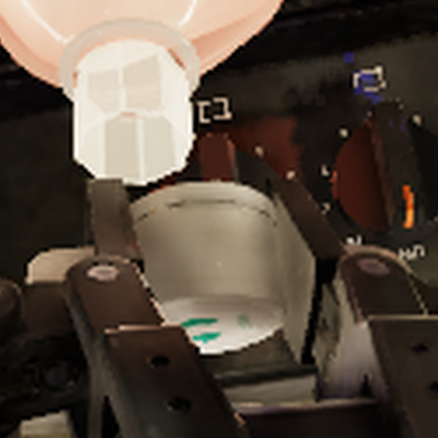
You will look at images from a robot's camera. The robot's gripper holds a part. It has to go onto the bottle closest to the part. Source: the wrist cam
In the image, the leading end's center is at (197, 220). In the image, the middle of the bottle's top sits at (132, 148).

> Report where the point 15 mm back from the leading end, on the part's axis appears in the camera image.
(204, 289)

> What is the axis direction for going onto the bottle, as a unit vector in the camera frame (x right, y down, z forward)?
[0.03, -0.76, 0.65]

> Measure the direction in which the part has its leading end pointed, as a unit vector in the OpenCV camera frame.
[0.00, -0.82, 0.58]

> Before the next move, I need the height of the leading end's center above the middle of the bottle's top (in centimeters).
2.01

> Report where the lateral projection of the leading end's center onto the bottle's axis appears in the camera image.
(136, 226)

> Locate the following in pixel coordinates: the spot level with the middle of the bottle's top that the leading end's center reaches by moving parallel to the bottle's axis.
(189, 143)

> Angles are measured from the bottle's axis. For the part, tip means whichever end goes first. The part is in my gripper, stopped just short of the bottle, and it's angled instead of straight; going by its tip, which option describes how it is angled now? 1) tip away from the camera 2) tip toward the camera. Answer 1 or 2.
2

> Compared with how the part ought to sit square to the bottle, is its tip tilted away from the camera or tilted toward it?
Toward it

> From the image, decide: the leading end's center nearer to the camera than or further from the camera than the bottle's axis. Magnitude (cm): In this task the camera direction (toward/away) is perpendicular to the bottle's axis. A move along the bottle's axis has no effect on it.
0.03 cm nearer
